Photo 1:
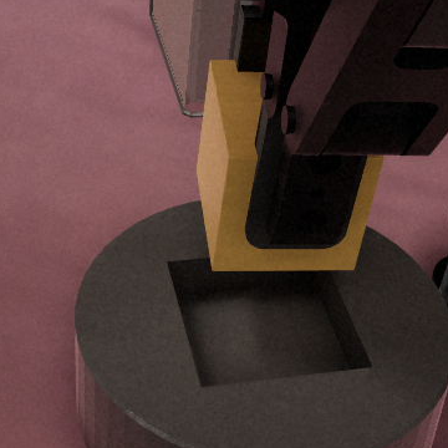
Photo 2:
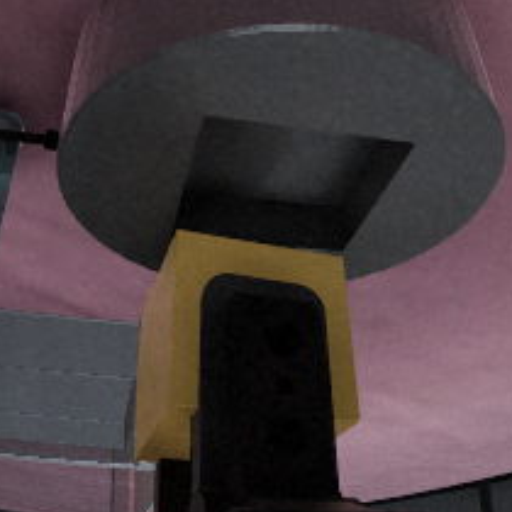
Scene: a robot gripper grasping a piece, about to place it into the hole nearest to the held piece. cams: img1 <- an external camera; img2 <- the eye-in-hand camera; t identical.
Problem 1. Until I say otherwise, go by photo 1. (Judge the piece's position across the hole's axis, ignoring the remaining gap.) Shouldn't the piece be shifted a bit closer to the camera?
Yes

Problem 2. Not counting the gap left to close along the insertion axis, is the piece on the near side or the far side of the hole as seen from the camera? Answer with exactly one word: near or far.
far

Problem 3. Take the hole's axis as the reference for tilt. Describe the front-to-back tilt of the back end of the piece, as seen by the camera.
Leaning toward the camera

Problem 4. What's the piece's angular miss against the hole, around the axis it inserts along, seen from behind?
6 degrees clockwise

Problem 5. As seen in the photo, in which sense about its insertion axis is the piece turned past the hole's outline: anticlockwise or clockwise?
clockwise

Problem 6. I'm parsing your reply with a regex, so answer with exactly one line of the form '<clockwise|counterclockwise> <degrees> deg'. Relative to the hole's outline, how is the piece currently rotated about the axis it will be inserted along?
clockwise 6 deg

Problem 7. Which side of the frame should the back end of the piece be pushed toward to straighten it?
Left

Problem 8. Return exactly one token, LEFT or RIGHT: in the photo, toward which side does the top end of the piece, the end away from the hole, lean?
RIGHT
